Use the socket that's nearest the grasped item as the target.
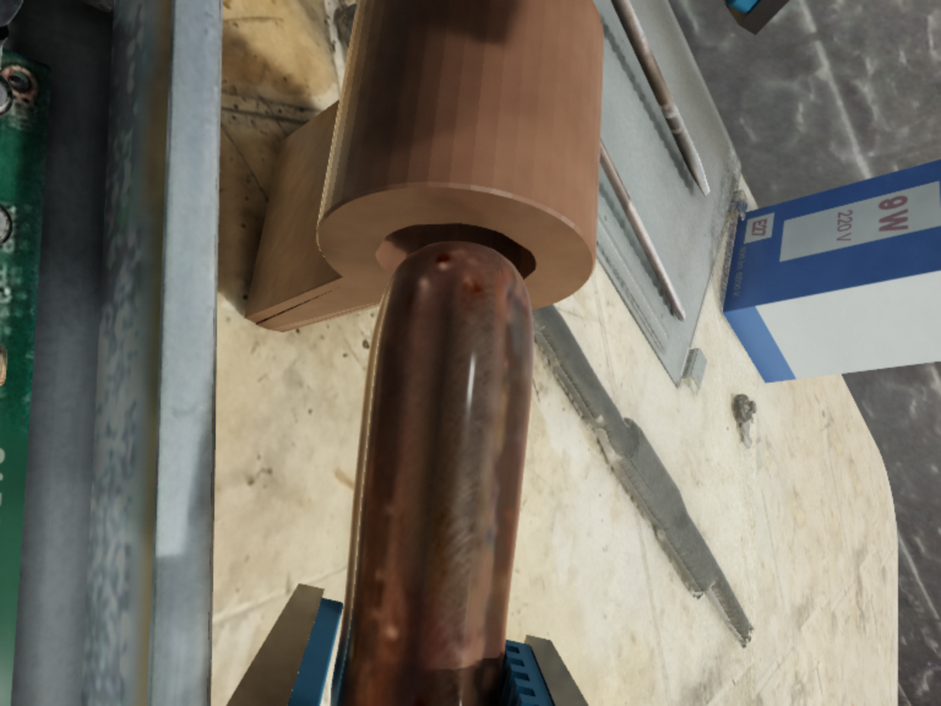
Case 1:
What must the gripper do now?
Shift the grasped item 15.5 mm farther from the camera. Then push it straight in.
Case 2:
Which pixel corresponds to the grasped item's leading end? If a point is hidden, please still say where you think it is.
(461, 253)
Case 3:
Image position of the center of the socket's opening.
(455, 261)
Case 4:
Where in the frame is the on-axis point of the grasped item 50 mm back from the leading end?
(428, 576)
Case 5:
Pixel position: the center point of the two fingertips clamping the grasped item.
(411, 674)
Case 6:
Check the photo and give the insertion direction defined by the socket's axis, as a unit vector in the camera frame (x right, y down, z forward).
[0.09, -0.94, 0.34]
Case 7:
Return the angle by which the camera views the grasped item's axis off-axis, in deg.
64 degrees
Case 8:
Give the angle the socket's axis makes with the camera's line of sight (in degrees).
64 degrees
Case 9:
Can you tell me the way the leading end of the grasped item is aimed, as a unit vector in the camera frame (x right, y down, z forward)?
[0.09, -0.94, 0.32]
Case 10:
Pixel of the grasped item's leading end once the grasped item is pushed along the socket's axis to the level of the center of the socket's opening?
(465, 220)
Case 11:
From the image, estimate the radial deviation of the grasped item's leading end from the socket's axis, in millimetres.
15.5 mm
